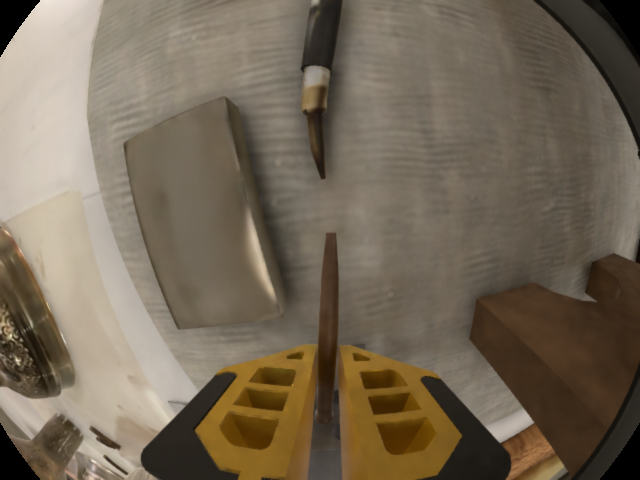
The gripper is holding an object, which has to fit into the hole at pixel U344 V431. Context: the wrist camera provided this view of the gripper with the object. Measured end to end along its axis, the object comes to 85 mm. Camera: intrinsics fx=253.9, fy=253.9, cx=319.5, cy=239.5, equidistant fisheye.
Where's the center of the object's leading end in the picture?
(324, 418)
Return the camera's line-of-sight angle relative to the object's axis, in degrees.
35°
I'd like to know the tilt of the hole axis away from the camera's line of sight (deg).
32°
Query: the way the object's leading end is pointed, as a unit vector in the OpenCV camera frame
[-0.01, 0.96, 0.26]
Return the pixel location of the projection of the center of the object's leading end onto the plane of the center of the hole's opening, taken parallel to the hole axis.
(324, 424)
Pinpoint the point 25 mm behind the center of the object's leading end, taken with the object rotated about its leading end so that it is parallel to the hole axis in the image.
(321, 383)
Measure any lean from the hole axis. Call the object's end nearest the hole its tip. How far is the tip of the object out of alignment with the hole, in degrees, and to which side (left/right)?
4 degrees, left
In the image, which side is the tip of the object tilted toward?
Left
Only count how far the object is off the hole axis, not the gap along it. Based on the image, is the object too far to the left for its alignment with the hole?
Yes
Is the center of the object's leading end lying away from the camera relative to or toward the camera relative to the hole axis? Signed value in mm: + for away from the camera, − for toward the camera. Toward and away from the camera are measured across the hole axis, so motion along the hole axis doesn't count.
4.2
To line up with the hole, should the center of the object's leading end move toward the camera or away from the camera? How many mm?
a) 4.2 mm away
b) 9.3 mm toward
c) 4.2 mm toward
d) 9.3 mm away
c
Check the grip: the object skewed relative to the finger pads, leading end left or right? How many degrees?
Left, 1°
